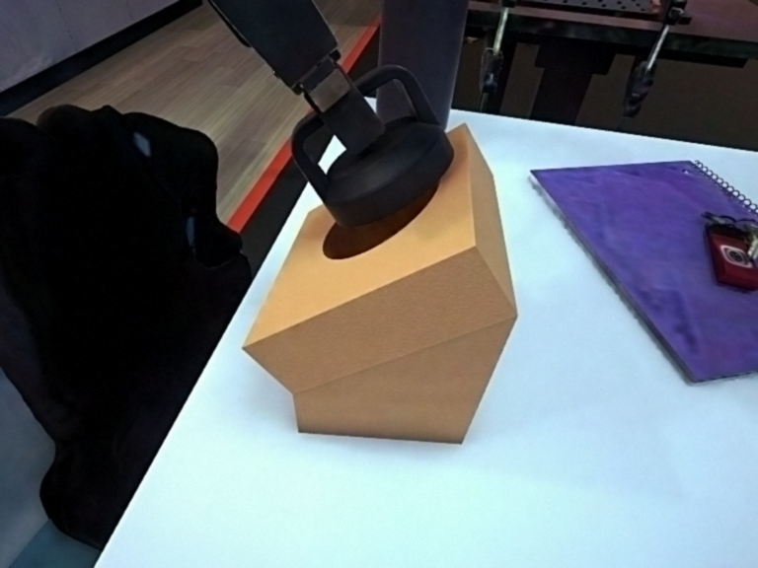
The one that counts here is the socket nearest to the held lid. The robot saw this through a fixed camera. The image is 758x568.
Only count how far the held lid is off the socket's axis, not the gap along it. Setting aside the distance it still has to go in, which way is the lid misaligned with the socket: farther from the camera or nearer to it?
Farther

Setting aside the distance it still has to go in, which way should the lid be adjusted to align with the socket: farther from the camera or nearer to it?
Nearer

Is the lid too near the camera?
No

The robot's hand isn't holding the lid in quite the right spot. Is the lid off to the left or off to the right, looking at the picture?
It's off to the right.

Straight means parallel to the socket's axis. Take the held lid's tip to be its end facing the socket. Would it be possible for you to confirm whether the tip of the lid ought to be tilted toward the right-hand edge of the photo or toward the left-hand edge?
It ought to be tilted toward the right-hand edge.

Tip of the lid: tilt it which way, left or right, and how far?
2° to the right

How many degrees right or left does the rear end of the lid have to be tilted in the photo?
2° left.
